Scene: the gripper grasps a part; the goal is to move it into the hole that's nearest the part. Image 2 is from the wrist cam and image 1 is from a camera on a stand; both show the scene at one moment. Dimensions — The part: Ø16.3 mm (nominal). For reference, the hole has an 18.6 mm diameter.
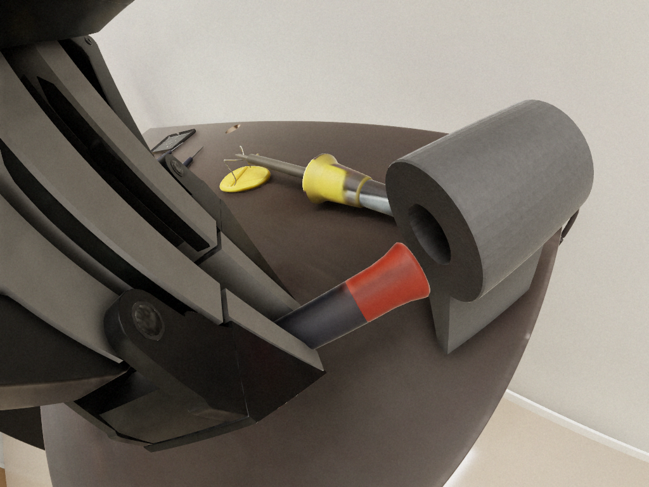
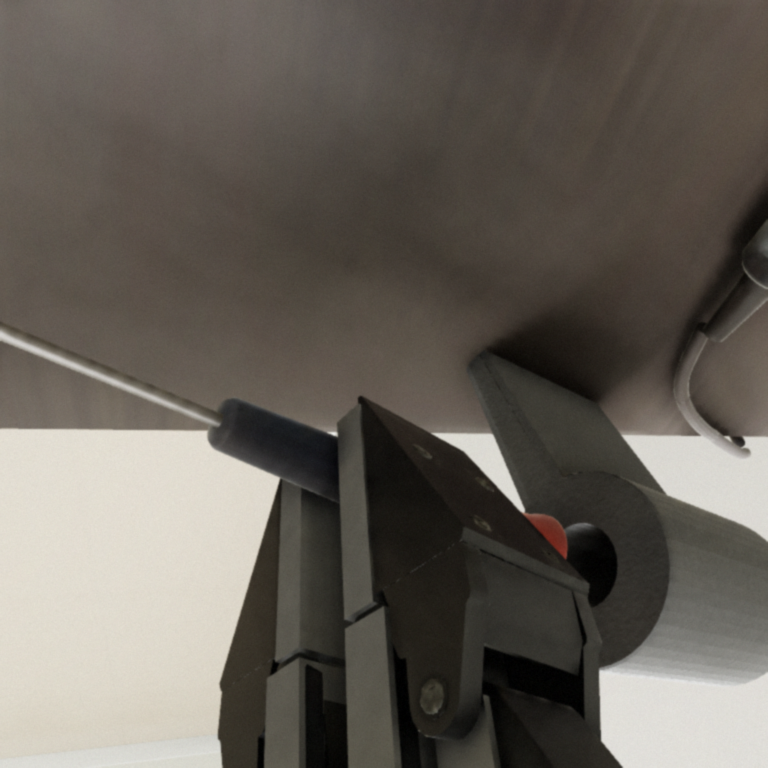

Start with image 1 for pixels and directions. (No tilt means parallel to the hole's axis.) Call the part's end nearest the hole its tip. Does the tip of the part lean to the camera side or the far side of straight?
It leans to the camera side, by 5.2°.
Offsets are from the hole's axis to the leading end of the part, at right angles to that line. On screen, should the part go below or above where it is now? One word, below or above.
above
